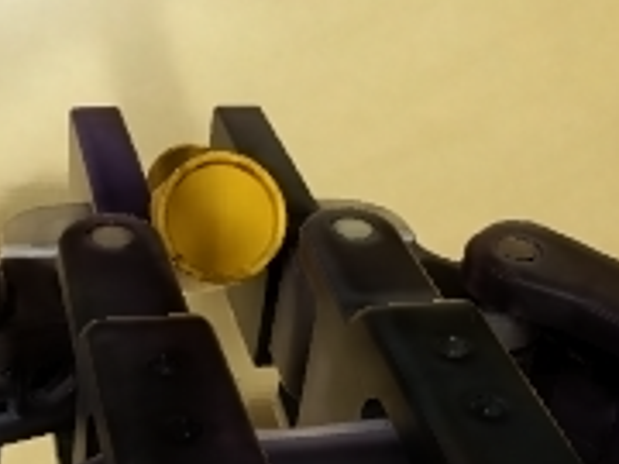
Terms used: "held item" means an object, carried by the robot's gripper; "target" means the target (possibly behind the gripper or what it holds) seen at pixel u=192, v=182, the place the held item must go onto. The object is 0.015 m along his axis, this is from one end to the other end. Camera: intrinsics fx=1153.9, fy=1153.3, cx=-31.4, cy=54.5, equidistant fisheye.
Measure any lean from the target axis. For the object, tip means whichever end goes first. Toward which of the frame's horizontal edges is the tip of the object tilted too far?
Toward the bottom edge

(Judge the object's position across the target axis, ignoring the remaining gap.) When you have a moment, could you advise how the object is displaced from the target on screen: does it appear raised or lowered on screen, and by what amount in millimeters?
Lowered, 8.3 mm

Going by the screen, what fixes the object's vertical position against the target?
Bring it higher

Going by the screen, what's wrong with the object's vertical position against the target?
It's low

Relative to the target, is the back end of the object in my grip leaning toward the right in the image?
Yes

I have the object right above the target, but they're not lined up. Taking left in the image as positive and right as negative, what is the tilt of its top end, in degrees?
-9°
